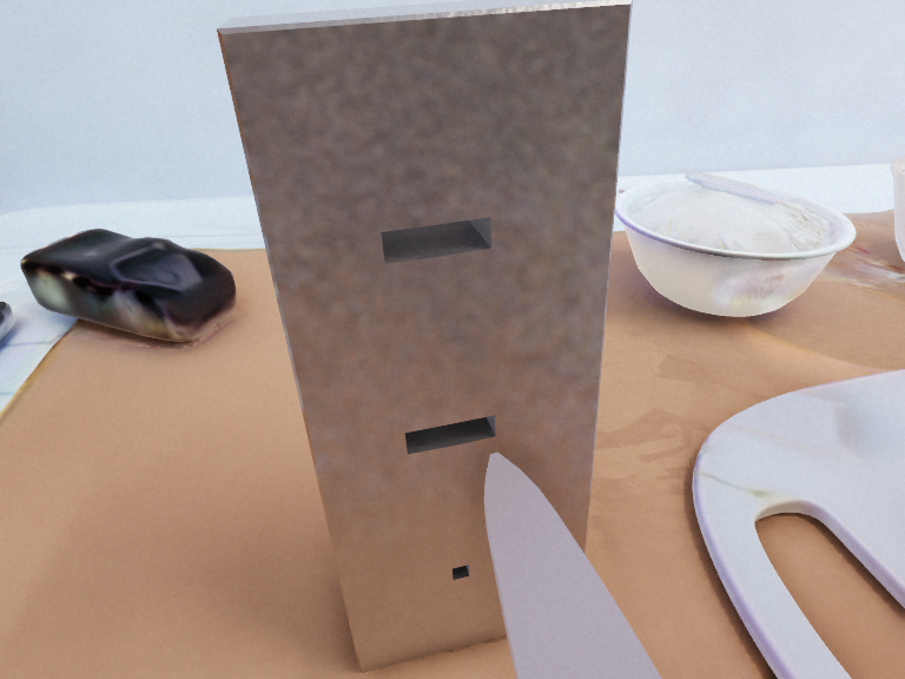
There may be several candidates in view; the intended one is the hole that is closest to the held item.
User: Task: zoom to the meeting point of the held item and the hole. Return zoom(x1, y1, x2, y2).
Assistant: zoom(310, 319, 670, 679)
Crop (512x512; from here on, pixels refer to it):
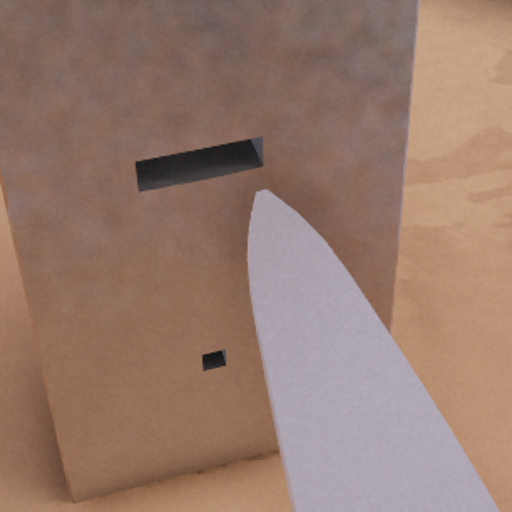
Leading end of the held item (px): (261,192)
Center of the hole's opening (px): (200,164)
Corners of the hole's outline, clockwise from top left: (135,161), (262,136), (263,167), (138,193)
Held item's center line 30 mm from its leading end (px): (349,399)
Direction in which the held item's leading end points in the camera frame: [-0.24, -0.54, 0.81]
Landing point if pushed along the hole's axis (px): (232,129)
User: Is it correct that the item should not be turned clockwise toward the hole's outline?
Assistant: Yes
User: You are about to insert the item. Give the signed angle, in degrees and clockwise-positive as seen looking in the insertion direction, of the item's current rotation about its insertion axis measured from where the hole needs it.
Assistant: +11°
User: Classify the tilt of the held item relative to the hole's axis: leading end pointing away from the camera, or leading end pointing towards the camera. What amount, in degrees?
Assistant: Towards, 3 deg
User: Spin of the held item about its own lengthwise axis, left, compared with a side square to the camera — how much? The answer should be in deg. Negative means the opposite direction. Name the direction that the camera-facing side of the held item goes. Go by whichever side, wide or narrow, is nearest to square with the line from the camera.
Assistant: -28
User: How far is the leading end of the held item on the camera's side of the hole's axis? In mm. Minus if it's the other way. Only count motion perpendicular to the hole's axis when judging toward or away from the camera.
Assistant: 3.6
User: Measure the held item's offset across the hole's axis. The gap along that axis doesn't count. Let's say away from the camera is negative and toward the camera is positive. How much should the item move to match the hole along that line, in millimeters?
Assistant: -3.6 mm
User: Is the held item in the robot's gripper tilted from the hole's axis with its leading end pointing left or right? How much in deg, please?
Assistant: Right, 1 deg
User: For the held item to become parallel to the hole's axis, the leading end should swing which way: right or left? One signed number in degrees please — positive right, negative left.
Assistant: -1
